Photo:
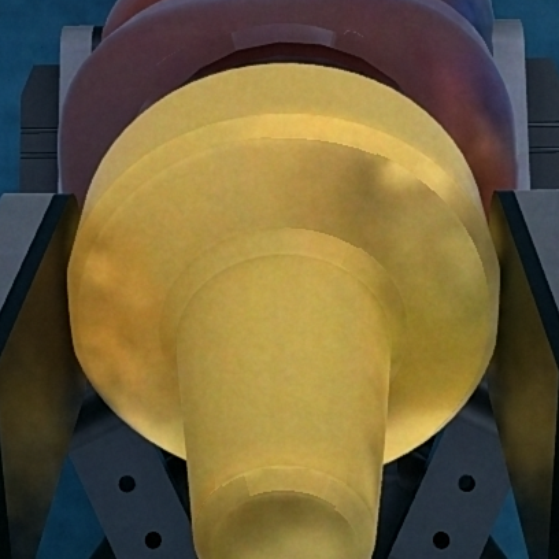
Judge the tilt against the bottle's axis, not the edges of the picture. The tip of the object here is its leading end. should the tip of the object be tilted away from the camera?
yes
